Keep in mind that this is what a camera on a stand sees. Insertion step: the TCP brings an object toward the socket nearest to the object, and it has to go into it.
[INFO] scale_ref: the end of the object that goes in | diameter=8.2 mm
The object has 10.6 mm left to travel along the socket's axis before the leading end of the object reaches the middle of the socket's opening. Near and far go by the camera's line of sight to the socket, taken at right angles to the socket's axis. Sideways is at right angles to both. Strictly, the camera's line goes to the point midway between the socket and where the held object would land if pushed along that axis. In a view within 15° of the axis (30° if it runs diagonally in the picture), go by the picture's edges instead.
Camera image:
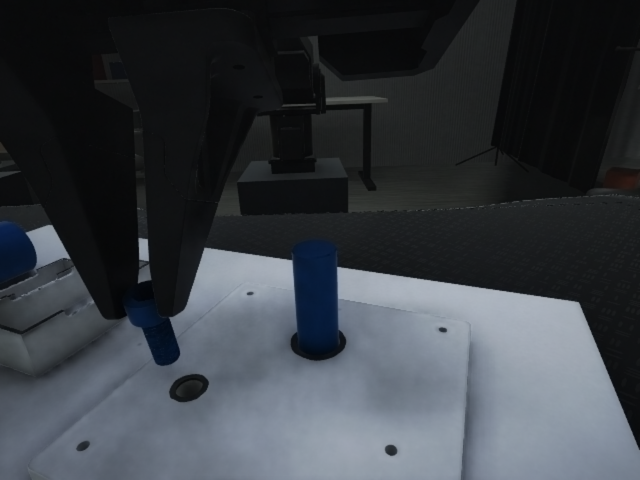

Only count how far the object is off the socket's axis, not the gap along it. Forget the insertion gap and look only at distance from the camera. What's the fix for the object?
Move it toward the camera.
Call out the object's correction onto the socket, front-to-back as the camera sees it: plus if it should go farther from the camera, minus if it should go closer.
-6 mm
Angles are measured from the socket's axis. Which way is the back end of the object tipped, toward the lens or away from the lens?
Toward the lens
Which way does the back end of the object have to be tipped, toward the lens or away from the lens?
Away from the lens
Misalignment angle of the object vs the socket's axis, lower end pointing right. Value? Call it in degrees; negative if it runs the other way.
4.1
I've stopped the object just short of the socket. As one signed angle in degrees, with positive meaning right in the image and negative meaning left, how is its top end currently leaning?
-4.1°
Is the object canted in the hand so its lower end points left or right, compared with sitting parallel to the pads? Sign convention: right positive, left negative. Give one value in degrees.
-3.1
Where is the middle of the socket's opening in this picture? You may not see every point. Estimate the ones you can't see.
[189, 387]
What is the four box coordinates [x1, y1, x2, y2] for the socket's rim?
[175, 378, 202, 397]
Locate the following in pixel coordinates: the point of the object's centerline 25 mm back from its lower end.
[147, 300]
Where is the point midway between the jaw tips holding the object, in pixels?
[152, 314]
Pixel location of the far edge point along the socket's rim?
[187, 379]
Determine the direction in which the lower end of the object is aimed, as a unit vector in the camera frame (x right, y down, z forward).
[0.02, 0.84, 0.54]
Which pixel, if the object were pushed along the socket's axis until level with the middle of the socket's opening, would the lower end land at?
[173, 381]
